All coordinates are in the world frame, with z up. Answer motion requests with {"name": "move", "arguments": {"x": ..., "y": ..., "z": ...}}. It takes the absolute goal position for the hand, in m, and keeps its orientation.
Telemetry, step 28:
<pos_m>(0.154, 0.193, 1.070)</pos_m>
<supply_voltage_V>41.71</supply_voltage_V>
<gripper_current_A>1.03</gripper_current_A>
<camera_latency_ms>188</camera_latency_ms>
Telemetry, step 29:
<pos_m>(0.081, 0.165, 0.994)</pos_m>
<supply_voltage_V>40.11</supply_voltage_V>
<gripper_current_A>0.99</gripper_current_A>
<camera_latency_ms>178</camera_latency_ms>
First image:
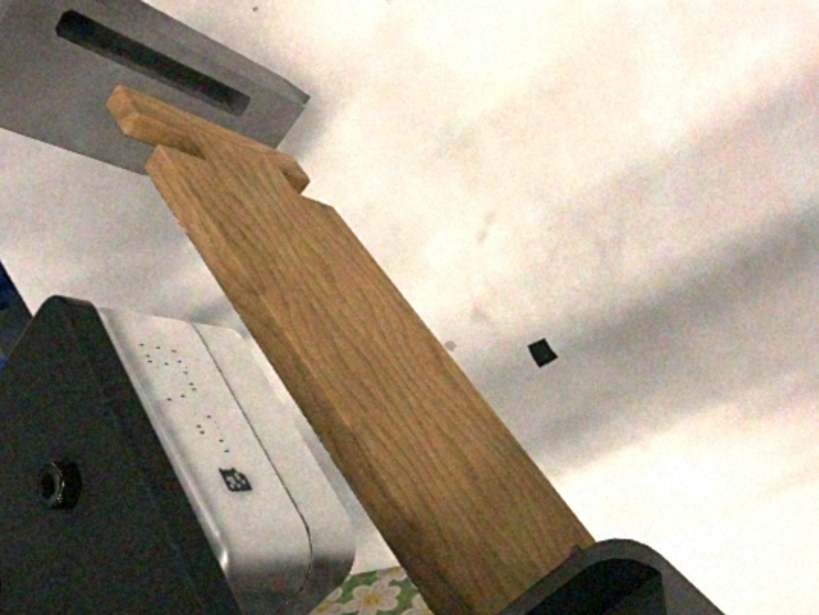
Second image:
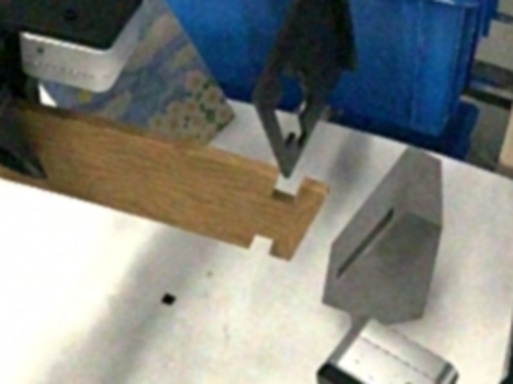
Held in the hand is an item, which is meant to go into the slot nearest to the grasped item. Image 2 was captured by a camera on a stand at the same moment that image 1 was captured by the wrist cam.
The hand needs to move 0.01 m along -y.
{"name": "move", "arguments": {"x": 0.081, "y": 0.155, "z": 0.994}}

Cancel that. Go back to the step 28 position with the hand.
{"name": "move", "arguments": {"x": 0.154, "y": 0.193, "z": 1.070}}
